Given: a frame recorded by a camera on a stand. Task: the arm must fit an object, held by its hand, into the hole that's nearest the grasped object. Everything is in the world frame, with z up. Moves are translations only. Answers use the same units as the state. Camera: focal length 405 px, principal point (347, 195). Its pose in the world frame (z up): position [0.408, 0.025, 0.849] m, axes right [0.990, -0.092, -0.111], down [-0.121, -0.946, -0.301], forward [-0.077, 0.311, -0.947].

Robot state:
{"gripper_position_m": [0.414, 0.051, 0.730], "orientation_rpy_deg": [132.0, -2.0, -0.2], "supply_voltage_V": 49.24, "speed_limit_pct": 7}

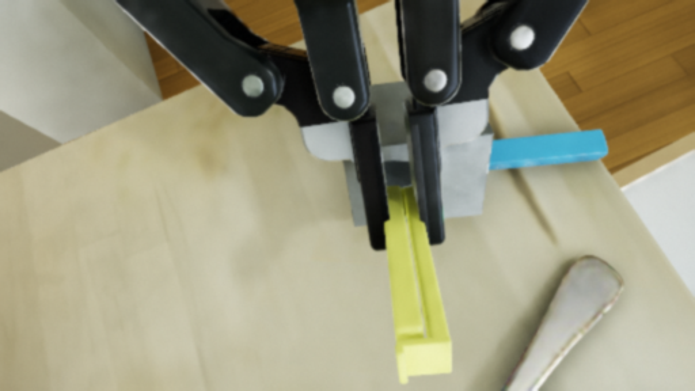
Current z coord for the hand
0.730 m
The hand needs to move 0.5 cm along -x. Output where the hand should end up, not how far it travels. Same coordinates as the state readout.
[0.409, 0.051, 0.730]
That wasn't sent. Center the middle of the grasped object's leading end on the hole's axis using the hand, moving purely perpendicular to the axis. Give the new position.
[0.414, 0.048, 0.724]
